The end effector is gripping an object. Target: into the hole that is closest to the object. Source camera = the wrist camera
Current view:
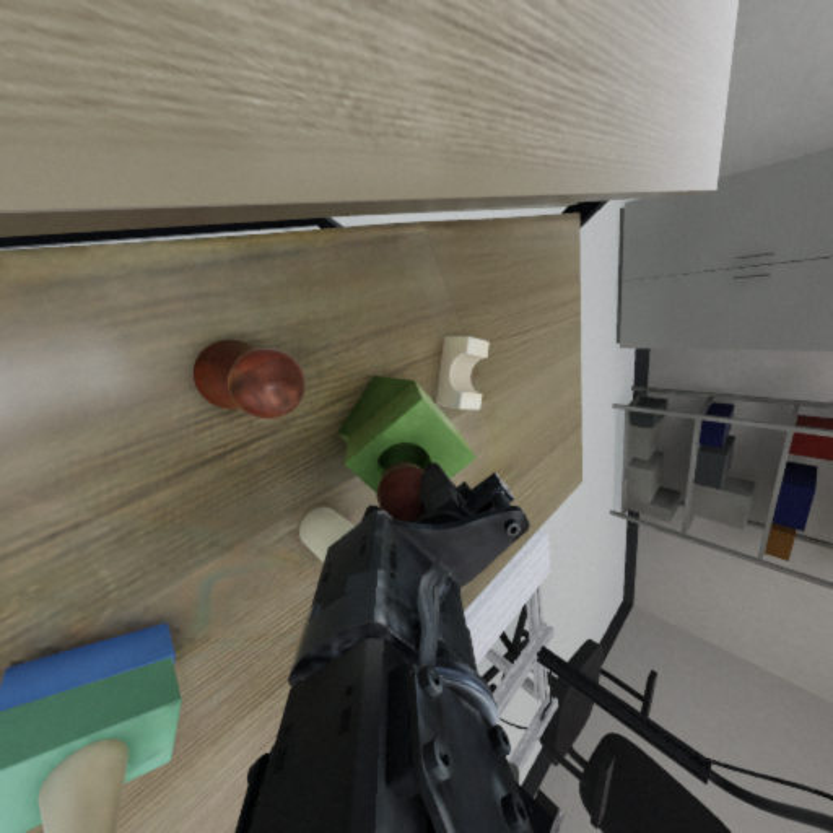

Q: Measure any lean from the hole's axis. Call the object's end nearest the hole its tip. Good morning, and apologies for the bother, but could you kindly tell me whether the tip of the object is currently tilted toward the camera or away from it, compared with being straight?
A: Toward
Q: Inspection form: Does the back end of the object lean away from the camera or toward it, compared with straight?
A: The back end leans 13.6° away from the camera.
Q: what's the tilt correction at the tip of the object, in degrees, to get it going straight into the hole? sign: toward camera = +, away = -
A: -13.6°
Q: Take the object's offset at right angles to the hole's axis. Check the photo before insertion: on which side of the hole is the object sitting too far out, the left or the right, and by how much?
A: The left, 2.7 mm
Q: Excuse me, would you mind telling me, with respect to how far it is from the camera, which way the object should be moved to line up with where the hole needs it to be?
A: Nearer the camera
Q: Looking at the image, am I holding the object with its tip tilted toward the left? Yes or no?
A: Yes
